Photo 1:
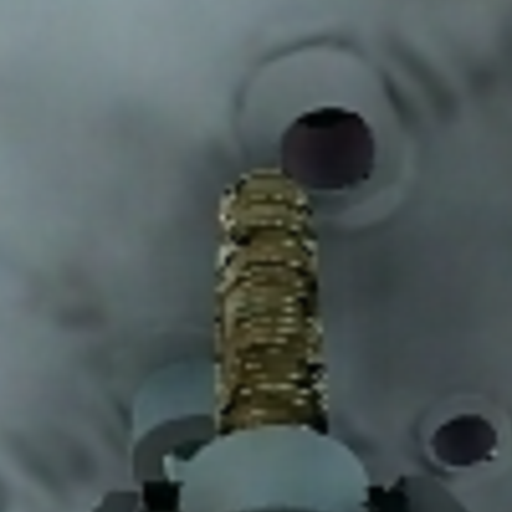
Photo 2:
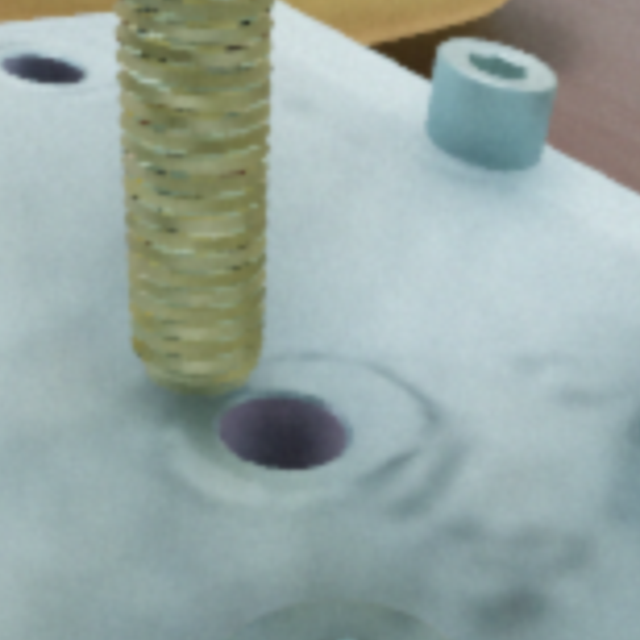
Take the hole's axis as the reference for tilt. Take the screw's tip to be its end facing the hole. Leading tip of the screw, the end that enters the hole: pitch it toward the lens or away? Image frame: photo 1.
Away

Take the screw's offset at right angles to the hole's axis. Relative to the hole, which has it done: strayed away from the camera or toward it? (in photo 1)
away

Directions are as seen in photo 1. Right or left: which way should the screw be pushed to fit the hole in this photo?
It should be pushed to the right.

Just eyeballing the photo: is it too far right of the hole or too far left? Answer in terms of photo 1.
It's too far left.

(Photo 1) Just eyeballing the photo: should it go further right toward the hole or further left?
It should go further right.
